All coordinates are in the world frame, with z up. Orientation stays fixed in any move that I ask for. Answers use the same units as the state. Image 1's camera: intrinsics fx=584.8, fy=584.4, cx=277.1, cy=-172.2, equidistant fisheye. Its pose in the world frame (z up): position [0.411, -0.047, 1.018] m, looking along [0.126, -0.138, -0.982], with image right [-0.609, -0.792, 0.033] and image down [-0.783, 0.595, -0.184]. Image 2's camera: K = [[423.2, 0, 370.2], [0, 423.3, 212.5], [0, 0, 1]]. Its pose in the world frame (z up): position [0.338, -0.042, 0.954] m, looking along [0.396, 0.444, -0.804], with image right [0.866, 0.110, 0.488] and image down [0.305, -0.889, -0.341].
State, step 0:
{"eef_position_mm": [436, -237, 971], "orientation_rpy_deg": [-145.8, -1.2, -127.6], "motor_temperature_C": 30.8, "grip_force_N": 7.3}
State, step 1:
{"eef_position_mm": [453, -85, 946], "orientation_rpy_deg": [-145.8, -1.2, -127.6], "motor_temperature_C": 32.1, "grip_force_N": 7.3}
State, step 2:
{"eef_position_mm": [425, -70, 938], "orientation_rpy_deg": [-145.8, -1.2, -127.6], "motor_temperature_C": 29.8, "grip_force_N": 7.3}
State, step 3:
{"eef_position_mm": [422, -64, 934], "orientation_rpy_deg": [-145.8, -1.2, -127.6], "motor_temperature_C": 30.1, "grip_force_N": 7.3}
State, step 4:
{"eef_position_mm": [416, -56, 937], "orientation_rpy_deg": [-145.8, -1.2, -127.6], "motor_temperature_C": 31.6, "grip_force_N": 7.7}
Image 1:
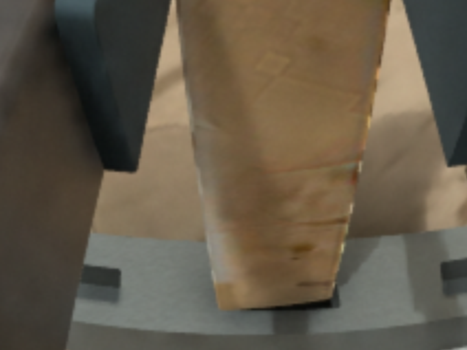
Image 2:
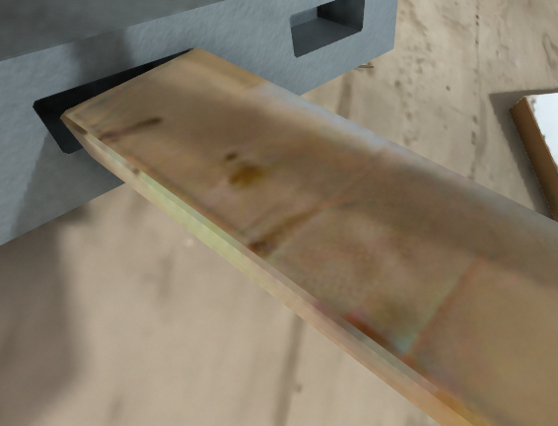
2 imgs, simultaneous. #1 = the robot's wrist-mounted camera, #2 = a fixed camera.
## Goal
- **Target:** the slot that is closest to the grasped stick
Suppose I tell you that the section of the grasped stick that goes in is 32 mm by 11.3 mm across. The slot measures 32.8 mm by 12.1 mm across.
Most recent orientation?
[-145.8, -1.2, -127.6]

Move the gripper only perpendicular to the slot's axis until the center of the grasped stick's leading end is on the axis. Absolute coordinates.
[414, -58, 937]
